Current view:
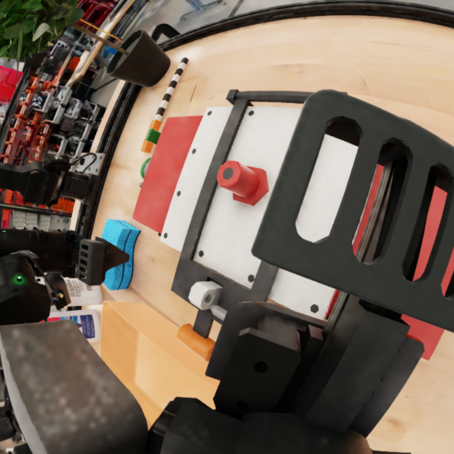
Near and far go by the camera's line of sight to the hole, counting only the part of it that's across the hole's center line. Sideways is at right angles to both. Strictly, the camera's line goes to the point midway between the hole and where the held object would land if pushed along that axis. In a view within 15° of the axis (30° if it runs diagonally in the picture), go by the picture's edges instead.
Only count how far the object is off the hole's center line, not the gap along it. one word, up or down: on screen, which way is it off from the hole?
down
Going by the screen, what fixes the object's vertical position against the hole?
Bring it higher
